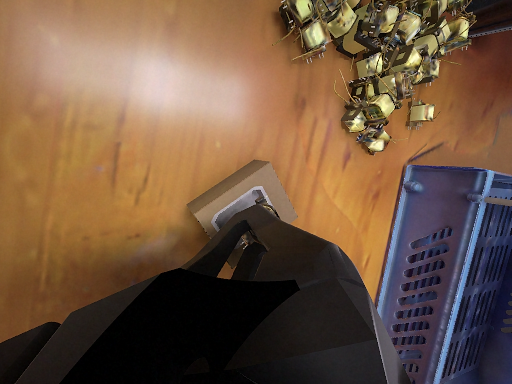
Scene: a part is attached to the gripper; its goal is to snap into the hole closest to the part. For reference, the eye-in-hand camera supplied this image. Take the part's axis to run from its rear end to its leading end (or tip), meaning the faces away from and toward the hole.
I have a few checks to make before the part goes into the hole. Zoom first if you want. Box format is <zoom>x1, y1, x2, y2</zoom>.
<zoom>180, 130, 300, 250</zoom>
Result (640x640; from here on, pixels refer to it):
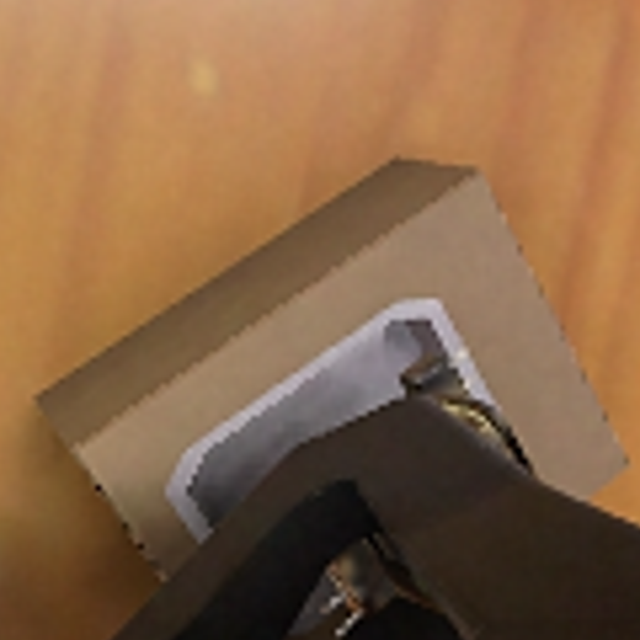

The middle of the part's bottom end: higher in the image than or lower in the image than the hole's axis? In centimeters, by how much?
0.23 cm higher

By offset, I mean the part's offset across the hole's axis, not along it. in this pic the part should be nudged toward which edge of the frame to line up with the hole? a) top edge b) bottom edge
b

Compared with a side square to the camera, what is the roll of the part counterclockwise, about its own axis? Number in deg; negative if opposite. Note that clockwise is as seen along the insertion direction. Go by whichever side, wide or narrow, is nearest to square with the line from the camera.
-34.6

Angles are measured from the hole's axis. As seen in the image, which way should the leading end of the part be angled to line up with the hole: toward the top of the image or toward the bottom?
top

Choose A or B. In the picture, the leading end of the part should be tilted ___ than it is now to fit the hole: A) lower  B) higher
B

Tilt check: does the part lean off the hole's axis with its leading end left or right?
left

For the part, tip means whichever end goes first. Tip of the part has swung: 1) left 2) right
1

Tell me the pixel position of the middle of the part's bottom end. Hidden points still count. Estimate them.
(392, 486)

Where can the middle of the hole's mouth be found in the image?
(352, 468)

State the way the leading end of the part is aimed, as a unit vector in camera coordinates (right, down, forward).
[-0.54, -0.07, 0.84]

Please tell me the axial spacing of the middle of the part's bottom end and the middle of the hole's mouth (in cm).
1.38

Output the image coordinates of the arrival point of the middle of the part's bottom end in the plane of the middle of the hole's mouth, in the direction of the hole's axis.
(339, 448)
